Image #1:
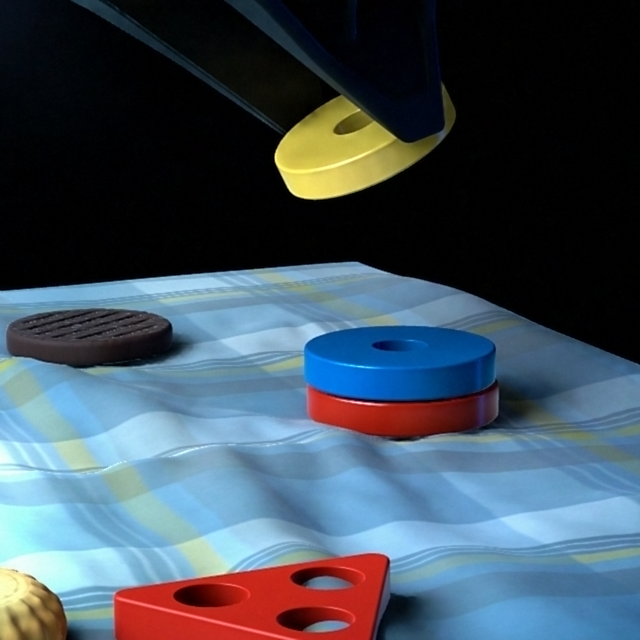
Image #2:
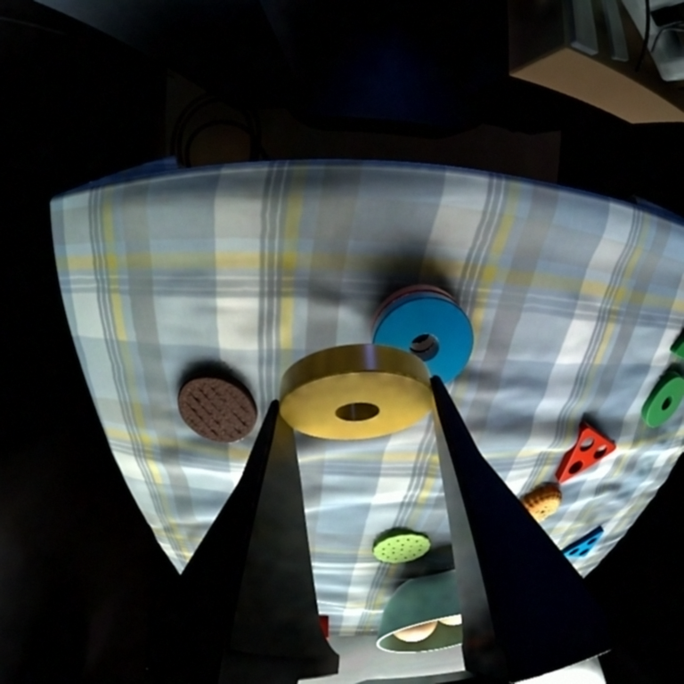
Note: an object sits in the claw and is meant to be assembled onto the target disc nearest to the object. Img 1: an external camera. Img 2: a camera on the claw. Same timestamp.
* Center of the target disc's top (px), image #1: (399, 345)
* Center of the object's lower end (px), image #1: (371, 149)
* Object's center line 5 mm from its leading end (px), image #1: (363, 132)
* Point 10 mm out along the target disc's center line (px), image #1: (399, 303)
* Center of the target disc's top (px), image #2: (424, 347)
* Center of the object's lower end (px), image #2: (355, 387)
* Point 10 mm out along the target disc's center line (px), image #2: (430, 359)
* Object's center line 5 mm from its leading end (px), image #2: (356, 401)
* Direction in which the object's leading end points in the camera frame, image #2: [-0.05, -0.80, 0.59]
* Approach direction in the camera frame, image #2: [-0.01, -0.43, 0.90]
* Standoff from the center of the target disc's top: 41.7 mm
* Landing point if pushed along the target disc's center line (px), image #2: (350, 330)
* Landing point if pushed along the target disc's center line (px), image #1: (372, 316)
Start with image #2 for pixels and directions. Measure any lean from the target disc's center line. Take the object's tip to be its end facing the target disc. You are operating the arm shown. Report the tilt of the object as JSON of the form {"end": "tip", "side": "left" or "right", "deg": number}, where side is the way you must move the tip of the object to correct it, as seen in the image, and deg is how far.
{"end": "tip", "side": "left", "deg": 7}
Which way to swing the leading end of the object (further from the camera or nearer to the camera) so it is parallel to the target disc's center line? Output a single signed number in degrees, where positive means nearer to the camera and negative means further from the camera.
-27
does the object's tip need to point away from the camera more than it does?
yes
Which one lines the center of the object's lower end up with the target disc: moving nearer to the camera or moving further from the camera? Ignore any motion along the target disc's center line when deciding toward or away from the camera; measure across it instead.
Further
